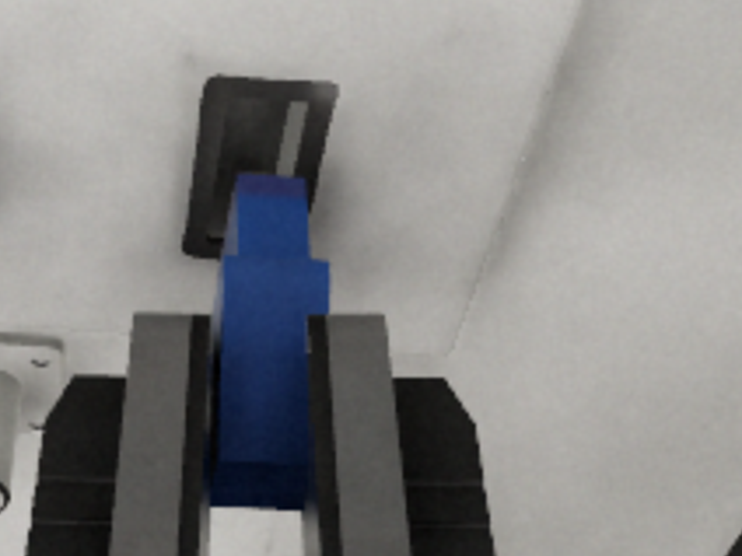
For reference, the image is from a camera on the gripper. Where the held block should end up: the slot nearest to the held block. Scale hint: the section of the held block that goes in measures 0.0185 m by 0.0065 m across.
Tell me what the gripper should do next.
Tilt the held block's tail end 9.9 degrees towards the camera, pivoting on its leading end. Shift the held block 0.006 m towards the camera. Then push it straight in.

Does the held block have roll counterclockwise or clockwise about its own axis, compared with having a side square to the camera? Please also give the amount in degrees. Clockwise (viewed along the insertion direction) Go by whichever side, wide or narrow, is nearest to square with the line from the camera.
Clockwise, 7.8 degrees

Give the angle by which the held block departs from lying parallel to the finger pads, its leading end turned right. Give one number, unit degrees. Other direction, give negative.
-0.8

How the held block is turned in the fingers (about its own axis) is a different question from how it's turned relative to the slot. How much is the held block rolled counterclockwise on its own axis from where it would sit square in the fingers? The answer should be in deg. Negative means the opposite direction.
-6.5

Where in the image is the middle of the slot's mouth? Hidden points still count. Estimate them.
(254, 176)

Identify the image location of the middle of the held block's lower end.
(258, 231)

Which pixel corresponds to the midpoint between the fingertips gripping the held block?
(257, 439)

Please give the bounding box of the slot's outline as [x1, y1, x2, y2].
[204, 95, 311, 249]

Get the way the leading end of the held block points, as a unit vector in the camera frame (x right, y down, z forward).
[0.02, -0.83, 0.56]

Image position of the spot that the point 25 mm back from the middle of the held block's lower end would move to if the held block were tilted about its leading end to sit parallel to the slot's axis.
(265, 444)

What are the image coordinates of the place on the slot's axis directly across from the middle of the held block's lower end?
(255, 188)

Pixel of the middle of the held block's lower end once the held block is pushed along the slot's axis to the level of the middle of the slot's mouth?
(258, 219)
